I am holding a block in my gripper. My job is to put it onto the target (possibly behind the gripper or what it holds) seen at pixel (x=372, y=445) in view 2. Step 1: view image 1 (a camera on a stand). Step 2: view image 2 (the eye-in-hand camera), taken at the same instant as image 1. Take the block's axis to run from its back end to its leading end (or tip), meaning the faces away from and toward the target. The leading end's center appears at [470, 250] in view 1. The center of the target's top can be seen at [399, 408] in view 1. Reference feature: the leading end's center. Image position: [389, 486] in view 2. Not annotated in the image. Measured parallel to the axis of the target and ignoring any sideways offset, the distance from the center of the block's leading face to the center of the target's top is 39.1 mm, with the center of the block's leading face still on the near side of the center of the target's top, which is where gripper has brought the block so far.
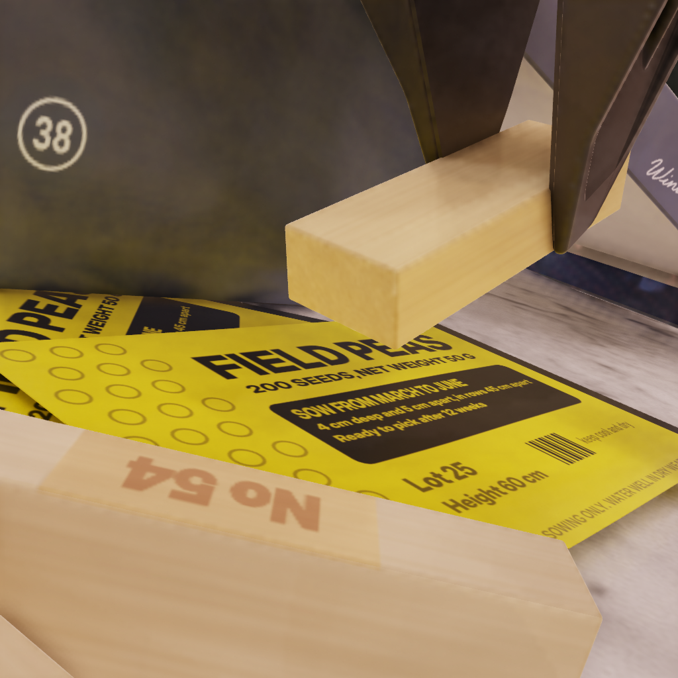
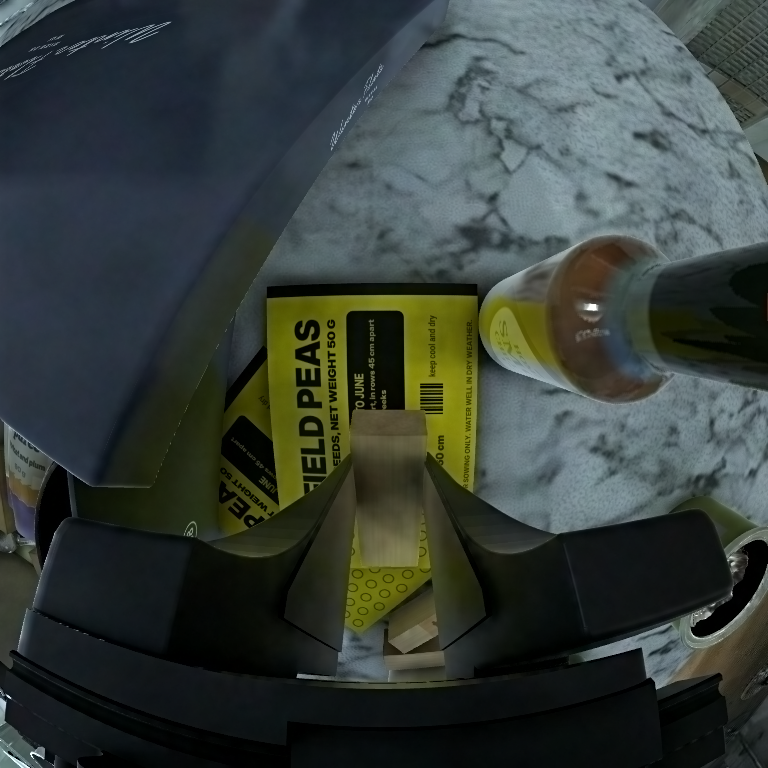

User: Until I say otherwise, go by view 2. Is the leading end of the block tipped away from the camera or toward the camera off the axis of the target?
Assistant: toward
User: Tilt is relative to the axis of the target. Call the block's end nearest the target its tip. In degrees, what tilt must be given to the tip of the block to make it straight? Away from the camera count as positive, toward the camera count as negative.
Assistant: +22.2°
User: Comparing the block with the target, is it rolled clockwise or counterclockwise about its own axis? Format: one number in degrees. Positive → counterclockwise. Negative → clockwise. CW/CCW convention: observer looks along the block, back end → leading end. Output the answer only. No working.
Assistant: -0.8
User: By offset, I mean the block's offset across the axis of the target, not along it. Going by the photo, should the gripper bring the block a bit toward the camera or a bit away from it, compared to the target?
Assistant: A bit toward the camera, 4.6 mm.
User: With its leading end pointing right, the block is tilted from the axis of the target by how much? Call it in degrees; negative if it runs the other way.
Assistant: -3.3
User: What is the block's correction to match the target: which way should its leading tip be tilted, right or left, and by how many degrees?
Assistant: Right, 3.3 degrees
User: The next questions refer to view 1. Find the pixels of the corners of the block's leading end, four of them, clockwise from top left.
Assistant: [287, 299], [521, 180], [621, 209], [395, 352]
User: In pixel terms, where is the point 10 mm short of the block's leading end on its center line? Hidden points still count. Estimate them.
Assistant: [473, 203]
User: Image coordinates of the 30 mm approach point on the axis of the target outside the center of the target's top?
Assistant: [436, 280]
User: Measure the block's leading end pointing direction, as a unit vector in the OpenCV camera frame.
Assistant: [0.01, 0.84, 0.54]
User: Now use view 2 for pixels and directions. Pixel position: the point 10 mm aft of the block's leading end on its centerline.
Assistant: [389, 504]
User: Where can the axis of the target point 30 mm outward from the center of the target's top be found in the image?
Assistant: [368, 464]
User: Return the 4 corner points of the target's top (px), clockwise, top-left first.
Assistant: [265, 298], [477, 292], [468, 567], [286, 565]
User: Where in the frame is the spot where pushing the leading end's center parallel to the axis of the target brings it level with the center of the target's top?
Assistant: [391, 456]
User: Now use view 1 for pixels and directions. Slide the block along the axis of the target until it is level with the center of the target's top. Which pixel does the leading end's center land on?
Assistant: [416, 429]
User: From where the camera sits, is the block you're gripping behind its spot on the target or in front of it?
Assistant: In front
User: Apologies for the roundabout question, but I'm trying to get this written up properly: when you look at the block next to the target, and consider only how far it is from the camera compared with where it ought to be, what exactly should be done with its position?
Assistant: Move it farther from the camera
